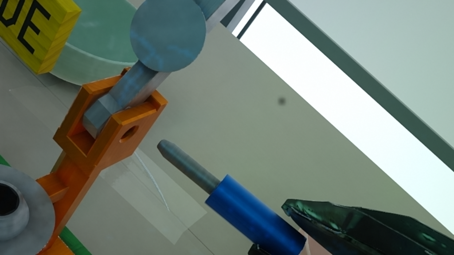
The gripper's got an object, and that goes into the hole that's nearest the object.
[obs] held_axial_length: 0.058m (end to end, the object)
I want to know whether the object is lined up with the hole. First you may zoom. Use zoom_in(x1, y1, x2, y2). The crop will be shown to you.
zoom_in(100, 80, 270, 250)
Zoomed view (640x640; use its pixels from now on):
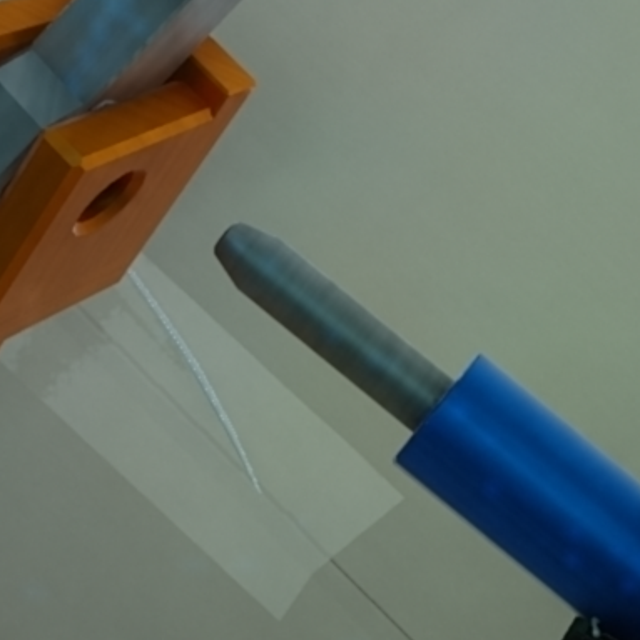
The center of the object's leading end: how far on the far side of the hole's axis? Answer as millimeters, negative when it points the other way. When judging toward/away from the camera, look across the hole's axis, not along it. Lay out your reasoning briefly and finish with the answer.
Leading end at [224, 235], hole at [109, 201]
Gap along the axis ≈ 7.7 mm
Pushed straight in, it lands at [166, 175]
Its miss has a component of 19.8 px away from the camera
Scale that way ≈ 3.06 px/mm
Offset = 19.8 / 3.06 = 6.5 mm
So: 6.5
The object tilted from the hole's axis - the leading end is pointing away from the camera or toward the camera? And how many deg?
Toward, 4 degrees
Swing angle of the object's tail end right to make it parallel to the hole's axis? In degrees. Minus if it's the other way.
-7
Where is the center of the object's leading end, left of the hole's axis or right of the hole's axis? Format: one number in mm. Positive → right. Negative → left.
5.1
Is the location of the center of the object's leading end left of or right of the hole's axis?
Right
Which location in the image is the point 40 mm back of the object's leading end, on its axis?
[571, 518]
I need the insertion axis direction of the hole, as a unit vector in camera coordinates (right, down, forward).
[-0.70, -0.70, 0.14]
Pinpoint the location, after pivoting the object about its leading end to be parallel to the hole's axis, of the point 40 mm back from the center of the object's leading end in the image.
[538, 559]
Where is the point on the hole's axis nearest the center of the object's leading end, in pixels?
[170, 264]
